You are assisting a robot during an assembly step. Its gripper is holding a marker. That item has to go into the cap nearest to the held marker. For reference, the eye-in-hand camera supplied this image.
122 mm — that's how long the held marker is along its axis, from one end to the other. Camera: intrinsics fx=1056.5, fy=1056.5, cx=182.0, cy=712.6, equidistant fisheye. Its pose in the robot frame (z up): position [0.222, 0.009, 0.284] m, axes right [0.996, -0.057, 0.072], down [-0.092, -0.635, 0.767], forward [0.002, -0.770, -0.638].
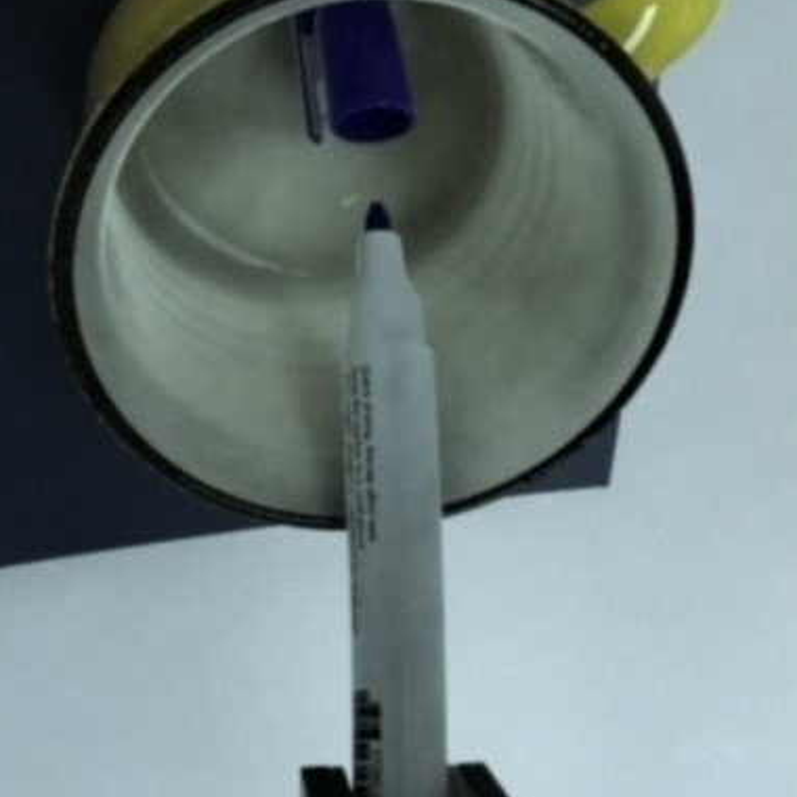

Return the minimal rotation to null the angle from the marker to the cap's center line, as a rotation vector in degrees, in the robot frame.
[4, 4, 3]
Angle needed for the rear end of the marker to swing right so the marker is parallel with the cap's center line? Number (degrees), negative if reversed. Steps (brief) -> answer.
Leading end at (375, 201)
50 mm back along its center line: (392, 482)
If it were straight, that would be at (414, 486)
The difference has a component of 20.5 px left
At about 6.25 px/mm, that's 20.5 / 6.25 = 3.3 mm
Its rear end leans asin(3.3 / 50) = 4° that way, so its leading end points right
=> 4
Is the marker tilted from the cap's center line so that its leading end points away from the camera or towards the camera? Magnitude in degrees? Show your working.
If it were straight, the marker would be seen about 66° from end-on
It's seen about 61° from end-on
Its rear end leans 66 - 61 = 5° towards the camera, so its leading end points away from the camera
=> away, 5°
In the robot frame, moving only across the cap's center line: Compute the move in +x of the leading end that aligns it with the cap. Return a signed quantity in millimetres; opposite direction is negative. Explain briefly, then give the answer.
Move right ≈ 1.9 mm, along [0.97, 0.18, 0.16]
Move away from the camera ≈ 3.5 mm, along [0.24, -0.72, -0.65]
x: 1.9 × 0.97 + 3.5 × 0.24 = 2.7 mm
=> 2.7
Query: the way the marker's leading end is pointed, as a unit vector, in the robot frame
[0.08, 0.62, -0.78]
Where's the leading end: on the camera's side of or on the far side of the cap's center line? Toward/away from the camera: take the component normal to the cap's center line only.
camera's side
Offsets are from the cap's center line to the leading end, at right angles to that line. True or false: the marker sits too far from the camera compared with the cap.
False
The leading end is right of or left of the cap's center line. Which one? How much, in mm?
left, 1.9 mm
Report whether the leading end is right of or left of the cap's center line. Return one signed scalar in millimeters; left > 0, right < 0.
1.9
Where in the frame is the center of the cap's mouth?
(374, 125)
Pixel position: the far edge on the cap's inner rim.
(376, 141)
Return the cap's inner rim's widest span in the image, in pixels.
74 px
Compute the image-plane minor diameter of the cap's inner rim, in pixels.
34 px
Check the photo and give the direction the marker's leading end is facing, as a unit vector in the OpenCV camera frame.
[-0.01, -1.00, 0.02]
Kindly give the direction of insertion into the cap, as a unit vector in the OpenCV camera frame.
[-0.09, -0.99, -0.05]
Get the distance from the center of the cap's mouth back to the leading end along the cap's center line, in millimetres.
16.9 mm
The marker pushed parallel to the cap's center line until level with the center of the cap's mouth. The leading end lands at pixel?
(362, 117)
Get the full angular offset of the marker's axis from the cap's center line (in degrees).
6°
